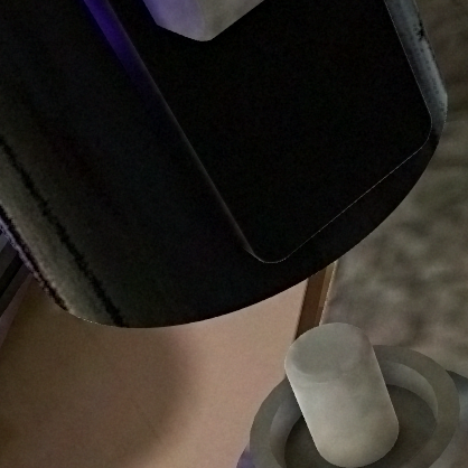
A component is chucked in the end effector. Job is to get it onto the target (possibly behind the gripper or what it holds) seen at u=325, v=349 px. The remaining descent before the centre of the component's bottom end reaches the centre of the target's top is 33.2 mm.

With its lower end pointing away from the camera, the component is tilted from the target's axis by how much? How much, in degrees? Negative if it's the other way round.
1

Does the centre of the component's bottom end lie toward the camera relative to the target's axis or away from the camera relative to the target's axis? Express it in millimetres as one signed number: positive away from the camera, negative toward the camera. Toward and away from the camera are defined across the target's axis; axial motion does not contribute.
-1.2

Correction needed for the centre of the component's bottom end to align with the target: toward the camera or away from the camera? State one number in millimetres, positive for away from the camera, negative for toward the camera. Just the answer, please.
1.2

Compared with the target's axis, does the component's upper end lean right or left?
left

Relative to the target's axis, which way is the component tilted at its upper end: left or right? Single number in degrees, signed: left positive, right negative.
5

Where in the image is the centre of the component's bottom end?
(227, 162)

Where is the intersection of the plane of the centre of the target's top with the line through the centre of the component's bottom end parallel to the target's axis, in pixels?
(306, 363)
